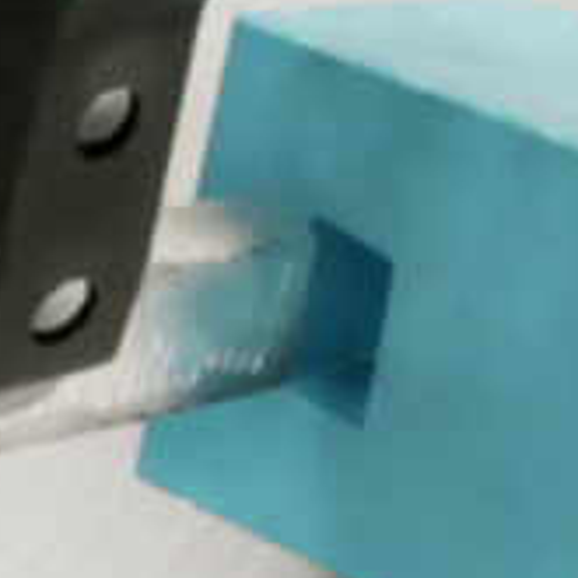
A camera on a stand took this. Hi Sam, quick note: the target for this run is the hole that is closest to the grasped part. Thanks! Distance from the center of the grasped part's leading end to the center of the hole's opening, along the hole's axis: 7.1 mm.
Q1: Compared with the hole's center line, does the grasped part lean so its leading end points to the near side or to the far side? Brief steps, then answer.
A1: Leading end at (272, 288)
10 mm back along its center line: (188, 303)
If it were straight, that would be at (198, 302)
The difference has a component of 10.3 px to the far side
At about 9.94 px/mm, that's 10.3 / 9.94 = 1.0 mm
Its back end leans asin(1.0 / 10) = 6° that way, so its leading end points to the near side
Answer: near side
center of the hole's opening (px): (336, 321)
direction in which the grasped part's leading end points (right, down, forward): [0.65, -0.09, 0.75]
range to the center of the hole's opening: 25.4 cm
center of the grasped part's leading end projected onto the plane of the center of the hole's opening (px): (322, 278)
